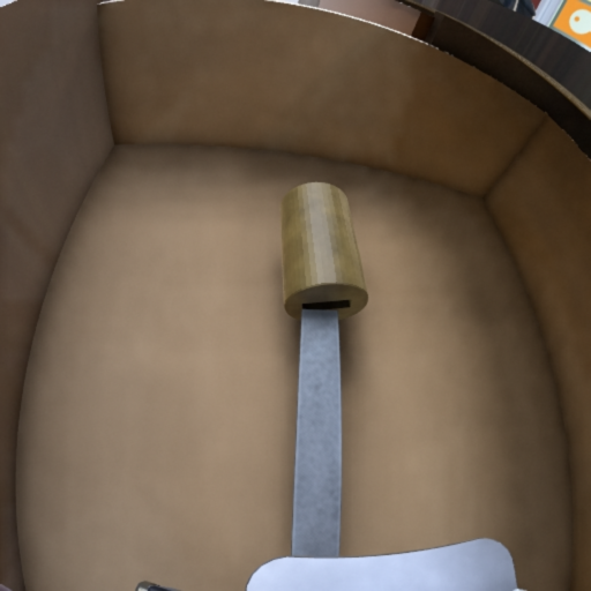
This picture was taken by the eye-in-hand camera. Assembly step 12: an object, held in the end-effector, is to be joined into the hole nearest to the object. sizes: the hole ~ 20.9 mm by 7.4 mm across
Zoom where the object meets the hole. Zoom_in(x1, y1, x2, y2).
zoom_in(210, 270, 430, 490)
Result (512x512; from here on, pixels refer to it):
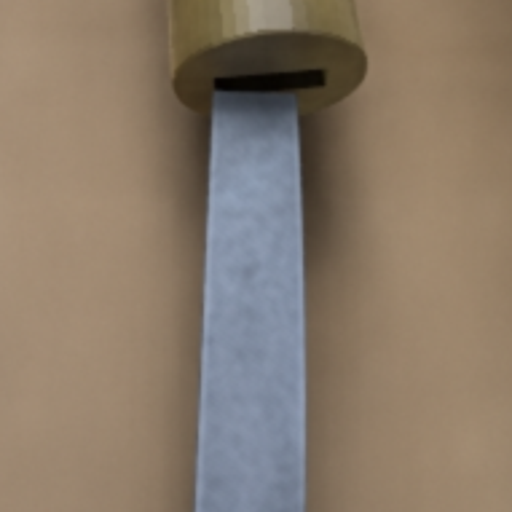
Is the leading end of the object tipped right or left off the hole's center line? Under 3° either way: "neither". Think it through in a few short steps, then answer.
Leading end at [254, 94]
50 mm back along its center line: [252, 376]
If it were straight, that would be at [281, 375]
The difference has a component of 28.3 px left
At about 6.3 px/mm, that's 28.3 / 6.3 = 4.5 mm
Its tail end leans asin(4.5 / 50) = 5° that way, so its leading end points right
Answer: Right
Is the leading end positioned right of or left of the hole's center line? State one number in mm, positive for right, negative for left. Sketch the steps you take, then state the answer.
Leading end at [254, 94], hole at [270, 82]
Gap along the axis ≈ 2.2 mm
Pushed straight in, it lands at [253, 83]
Its miss has a component of 17.5 px left
Scale that way ≈ 5.45 px/mm
Offset = 17.5 / 5.45 = 3.2 mm
Answer: -3.2
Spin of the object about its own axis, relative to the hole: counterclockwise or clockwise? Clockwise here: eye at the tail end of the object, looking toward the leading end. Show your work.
Across its leading end, its midline runs from [212, 93] to [296, 96]
Matched to the hole, that would run from [212, 94] to [296, 94]
So it's rolled about 5° clockwise
Answer: Clockwise
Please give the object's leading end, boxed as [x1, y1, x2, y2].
[211, 89, 297, 99]
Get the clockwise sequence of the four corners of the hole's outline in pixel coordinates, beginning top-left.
[213, 78], [329, 68], [325, 86], [215, 96]
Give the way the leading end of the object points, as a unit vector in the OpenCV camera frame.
[0.03, -0.88, 0.48]
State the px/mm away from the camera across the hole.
2.4
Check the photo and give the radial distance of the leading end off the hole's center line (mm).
3.2
